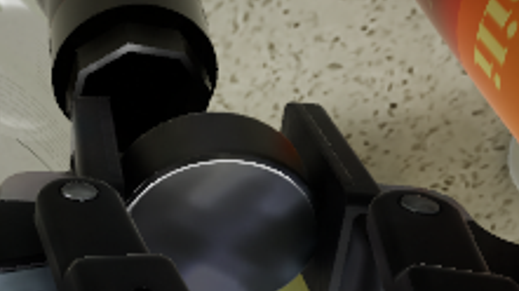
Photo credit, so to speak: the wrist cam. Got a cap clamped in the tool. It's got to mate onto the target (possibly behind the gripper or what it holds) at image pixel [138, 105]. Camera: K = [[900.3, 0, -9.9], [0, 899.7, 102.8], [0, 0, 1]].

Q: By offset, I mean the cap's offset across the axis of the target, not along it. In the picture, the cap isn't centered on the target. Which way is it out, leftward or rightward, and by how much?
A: Rightward, 8 mm
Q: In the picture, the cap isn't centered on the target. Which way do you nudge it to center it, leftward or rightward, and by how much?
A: Leftward, 8 mm
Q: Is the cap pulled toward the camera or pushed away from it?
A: pushed
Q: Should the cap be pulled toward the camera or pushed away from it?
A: pulled
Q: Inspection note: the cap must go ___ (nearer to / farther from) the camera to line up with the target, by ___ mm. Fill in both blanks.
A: Nearer to, 5 mm
